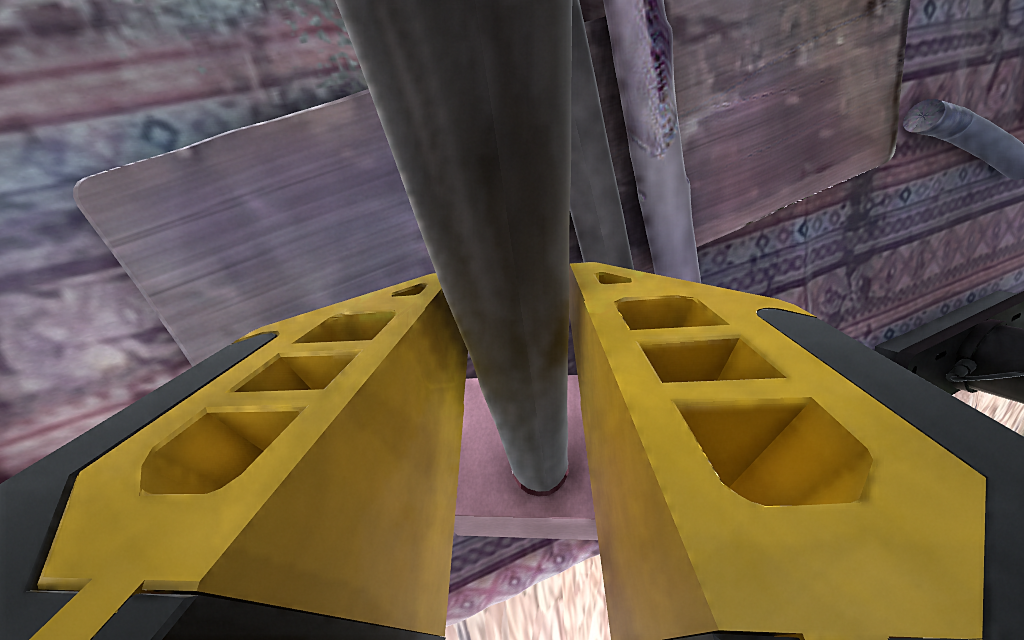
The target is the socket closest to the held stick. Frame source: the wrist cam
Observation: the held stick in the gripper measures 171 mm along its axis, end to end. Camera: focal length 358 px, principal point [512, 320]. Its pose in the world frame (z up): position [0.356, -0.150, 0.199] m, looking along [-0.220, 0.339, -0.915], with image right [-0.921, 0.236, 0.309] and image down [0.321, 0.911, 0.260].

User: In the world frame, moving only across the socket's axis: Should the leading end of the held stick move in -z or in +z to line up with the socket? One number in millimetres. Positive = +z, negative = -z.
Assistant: -1.6
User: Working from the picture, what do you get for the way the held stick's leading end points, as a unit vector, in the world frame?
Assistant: [-0.08, 0.86, -0.51]
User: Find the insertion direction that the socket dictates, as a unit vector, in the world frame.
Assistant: [-0.08, 0.89, -0.45]
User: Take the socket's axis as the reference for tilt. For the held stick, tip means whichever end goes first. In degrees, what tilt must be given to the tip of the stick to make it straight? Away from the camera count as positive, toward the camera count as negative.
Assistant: -3°
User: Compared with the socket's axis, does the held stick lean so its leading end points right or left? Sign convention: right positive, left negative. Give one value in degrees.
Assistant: -1
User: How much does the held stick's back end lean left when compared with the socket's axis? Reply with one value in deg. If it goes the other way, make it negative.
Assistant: -1
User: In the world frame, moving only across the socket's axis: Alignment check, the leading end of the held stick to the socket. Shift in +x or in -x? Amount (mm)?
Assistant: 0.1 mm -x
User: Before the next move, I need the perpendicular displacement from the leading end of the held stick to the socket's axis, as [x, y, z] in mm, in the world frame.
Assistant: [-0.1, -0.8, -1.6]
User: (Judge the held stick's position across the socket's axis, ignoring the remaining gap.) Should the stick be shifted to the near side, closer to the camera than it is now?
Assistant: No
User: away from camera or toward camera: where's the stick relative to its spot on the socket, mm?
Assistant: toward camera, 1.8 mm
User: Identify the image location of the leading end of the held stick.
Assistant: [539, 461]
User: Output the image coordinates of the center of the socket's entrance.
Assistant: [539, 465]
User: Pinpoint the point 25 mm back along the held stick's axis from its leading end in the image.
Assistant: [535, 437]
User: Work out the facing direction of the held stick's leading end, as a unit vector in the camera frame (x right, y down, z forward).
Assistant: [0.12, 0.63, 0.77]
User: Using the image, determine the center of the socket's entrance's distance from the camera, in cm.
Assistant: 16.0 cm
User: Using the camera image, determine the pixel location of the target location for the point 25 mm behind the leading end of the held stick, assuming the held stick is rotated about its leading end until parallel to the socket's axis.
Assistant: [532, 433]
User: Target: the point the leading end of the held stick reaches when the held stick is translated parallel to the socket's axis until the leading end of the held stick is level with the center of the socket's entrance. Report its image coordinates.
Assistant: [541, 469]
